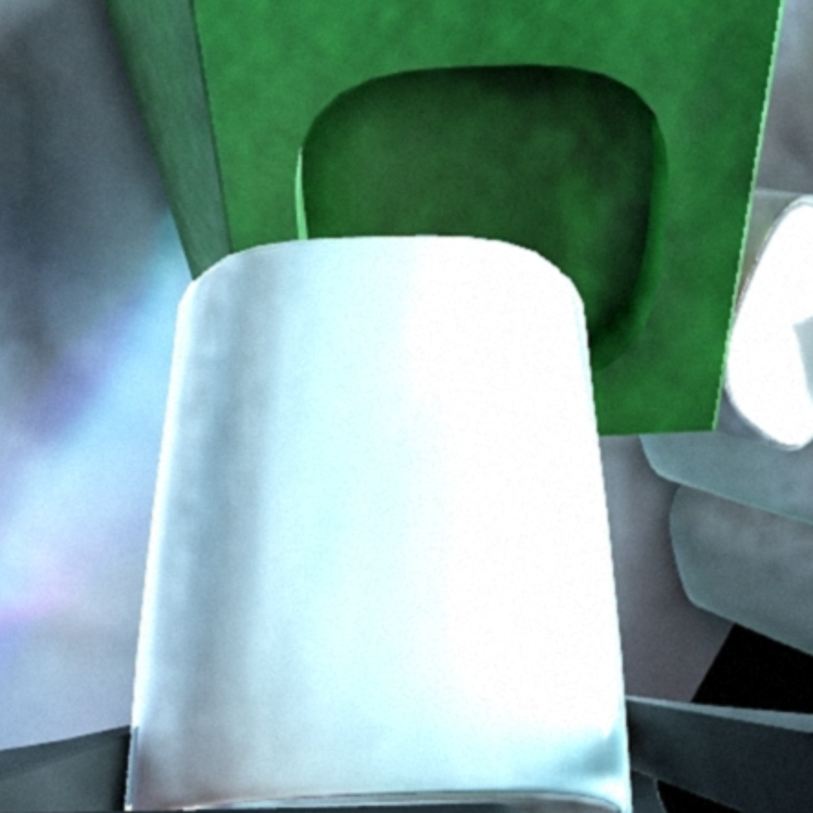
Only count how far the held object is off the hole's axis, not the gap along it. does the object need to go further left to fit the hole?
no
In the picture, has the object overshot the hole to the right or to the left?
It has overshot to the left.
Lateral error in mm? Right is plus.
-21.1 mm
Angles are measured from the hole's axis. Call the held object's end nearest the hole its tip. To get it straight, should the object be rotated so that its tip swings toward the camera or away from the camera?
Away from the camera
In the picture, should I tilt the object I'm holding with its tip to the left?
Yes
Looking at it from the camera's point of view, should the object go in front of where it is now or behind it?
front
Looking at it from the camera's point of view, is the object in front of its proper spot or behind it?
behind
